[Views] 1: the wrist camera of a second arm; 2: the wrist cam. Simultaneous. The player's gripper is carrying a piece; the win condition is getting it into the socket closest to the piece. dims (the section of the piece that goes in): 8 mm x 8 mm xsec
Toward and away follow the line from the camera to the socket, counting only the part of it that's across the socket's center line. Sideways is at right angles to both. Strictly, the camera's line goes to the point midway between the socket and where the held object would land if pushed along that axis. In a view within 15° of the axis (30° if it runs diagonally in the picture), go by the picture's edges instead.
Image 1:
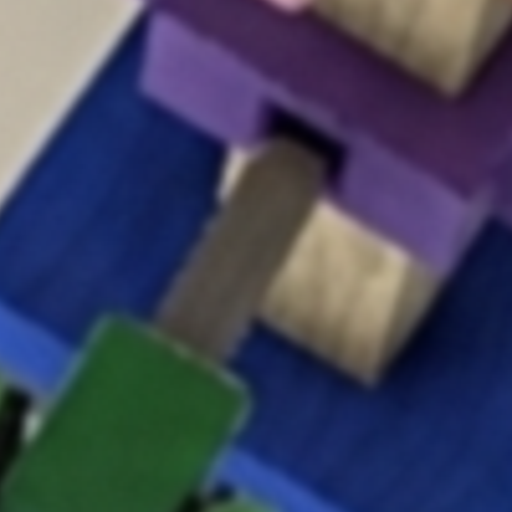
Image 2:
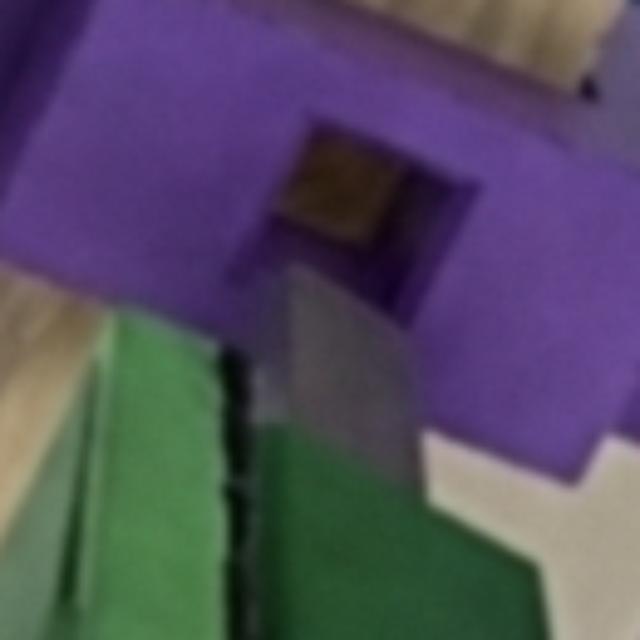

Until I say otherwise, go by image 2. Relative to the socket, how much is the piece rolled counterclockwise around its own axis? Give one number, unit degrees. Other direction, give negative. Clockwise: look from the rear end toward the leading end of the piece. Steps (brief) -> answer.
Across its leading end, its midline runs from (259, 294) to (355, 348)
Matched to the socket, that would run from (256, 299) to (358, 343)
So it's rolled about 7° clockwise
Answer: -7

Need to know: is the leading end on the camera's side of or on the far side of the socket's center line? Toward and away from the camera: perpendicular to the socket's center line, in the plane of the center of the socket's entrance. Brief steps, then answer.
Image 2: leading end at (307, 321), socket at (352, 231)
Image 1: leading end at (298, 157), socket at (302, 145)
Let g be the gap along the axis, d the offset away from image 2's camera, and s the offset to the right in image 2
s ≈ -3.5 mm
In image 2 it looks 3.8 mm out along the axis: 0.43 g + 0.9 d + 0.02 s = 3.8
In image 1 it looks 1.2 mm out along the axis: 0.9 g - 0.28 d + 0.32 s = 1.2
Solving: g = 3.4 mm, d = 2.7 mm
Answer: Far side

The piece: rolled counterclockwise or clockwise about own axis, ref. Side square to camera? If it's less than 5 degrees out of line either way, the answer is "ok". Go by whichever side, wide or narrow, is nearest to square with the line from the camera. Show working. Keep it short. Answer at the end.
Across its leading end, its midline runs from (259, 294) to (355, 348)
Square to the camera, that would run from (251, 323) to (364, 319)
So it's rolled about 34° clockwise
Answer: Clockwise
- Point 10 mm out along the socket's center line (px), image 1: (250, 220)
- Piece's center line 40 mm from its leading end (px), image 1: (113, 472)
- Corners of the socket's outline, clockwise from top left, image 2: (311, 122), (469, 187), (393, 337), (235, 274)
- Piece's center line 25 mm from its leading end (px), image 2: (317, 578)
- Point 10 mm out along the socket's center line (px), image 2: (376, 316)
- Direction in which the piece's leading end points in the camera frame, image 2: [-0.02, -0.22, 0.97]
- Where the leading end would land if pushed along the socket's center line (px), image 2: (301, 292)
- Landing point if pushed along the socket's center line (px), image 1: (315, 131)
